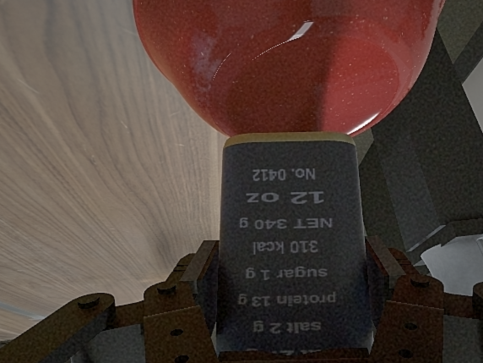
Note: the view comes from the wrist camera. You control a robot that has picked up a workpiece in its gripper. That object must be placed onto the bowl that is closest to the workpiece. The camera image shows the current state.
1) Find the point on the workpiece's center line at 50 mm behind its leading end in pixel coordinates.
(291, 279)
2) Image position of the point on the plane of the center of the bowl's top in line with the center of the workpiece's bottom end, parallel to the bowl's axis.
(279, 106)
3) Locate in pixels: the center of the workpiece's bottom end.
(288, 162)
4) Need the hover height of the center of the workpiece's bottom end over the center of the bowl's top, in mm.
30.3 mm
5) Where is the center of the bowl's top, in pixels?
(311, 103)
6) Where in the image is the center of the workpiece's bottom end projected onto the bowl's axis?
(323, 158)
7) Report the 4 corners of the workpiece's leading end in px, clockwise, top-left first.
(219, 131), (358, 128), (328, 180), (246, 182)
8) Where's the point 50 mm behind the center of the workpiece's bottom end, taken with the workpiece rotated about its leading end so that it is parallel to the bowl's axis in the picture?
(307, 275)
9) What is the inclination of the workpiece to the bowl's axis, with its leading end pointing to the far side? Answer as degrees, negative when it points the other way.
-14.5
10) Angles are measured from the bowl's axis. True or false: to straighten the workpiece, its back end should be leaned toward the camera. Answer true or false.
true
